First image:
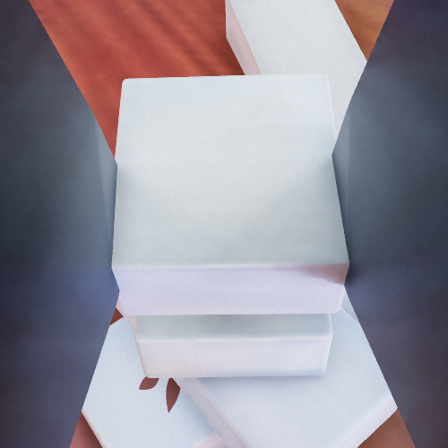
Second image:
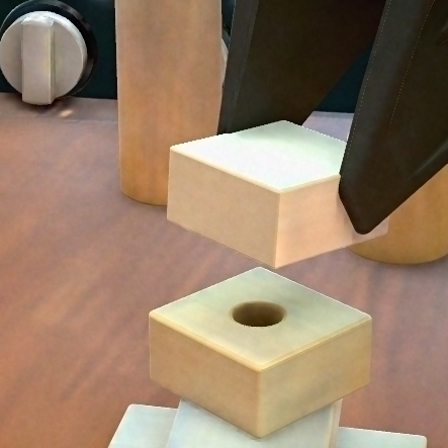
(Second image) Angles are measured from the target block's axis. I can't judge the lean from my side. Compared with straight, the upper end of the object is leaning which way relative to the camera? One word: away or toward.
away
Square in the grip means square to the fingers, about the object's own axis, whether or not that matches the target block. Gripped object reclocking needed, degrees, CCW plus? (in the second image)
+2°
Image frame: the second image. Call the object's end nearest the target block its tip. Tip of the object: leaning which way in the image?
Left
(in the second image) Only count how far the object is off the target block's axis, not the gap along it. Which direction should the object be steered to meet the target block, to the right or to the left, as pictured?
It should be steered to the left.
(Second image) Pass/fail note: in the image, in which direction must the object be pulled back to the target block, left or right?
Left
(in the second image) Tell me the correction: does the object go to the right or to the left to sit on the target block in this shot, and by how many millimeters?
To the left, 3 millimeters
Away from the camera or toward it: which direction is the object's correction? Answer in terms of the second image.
Toward the camera.
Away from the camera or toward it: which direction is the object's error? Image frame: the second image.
Away from the camera.
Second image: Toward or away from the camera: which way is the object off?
Away from the camera
